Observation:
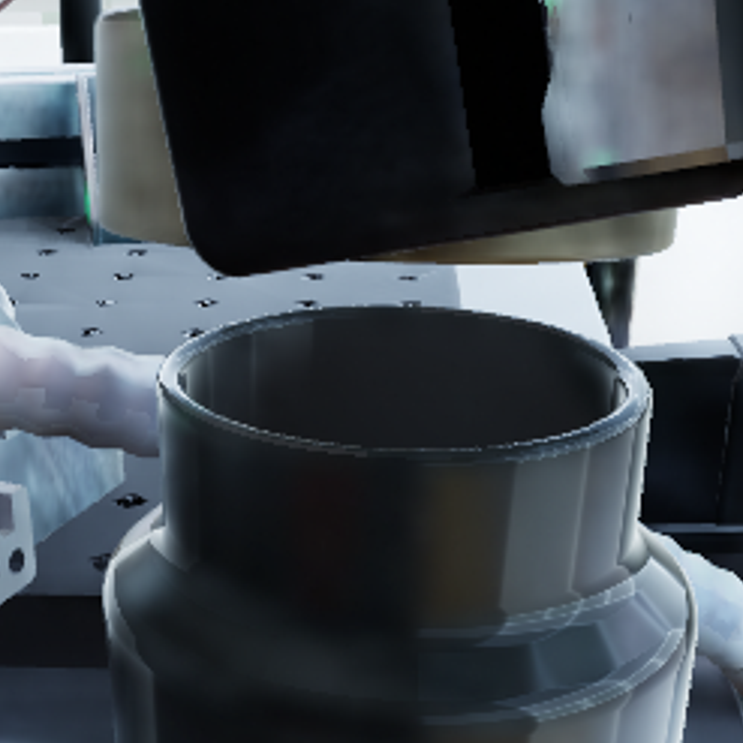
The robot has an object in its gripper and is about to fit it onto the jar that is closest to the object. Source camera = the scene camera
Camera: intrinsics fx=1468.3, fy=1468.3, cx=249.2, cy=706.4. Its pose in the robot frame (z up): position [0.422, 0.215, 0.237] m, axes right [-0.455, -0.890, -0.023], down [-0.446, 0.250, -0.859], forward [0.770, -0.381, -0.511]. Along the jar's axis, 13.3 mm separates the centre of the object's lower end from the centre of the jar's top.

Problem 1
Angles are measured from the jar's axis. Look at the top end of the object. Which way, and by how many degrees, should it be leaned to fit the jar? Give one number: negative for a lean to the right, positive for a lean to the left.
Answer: +2°
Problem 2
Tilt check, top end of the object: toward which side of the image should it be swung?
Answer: Left
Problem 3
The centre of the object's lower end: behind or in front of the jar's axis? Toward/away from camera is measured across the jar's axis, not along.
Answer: In front
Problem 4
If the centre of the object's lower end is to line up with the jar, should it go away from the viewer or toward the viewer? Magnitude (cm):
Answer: Away, 0.53 cm
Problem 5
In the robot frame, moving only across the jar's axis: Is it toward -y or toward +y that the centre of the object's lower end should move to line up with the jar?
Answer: -y
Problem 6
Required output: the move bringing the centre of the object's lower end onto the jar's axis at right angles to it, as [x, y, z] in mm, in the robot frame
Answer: [3.4, -4.5, 0.0]
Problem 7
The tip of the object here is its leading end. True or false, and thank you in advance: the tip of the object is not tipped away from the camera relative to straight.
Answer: True
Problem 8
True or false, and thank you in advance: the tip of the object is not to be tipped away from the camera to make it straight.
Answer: False
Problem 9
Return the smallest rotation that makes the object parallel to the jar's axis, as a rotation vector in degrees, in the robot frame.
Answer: [-6, -6, 0]
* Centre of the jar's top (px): (398, 366)
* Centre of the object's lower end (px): (379, 233)
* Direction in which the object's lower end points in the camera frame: [-0.02, 0.92, 0.39]
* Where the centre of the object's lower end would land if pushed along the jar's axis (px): (375, 384)
